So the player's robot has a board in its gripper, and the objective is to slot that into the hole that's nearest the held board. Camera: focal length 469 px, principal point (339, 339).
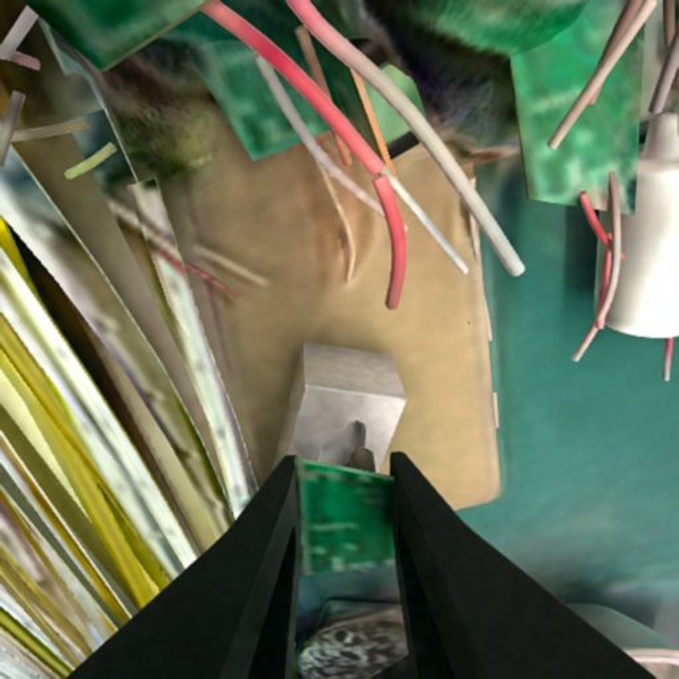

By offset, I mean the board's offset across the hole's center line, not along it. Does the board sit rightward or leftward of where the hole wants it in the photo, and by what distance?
Rightward, 0.7 mm

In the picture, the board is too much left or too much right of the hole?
Too much right

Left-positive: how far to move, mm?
0.7 mm

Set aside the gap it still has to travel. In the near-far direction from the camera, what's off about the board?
It's too near the camera.

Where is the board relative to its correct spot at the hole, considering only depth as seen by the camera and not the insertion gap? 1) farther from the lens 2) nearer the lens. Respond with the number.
2

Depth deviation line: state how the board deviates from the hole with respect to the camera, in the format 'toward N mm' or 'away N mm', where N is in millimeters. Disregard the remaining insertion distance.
toward 5.2 mm
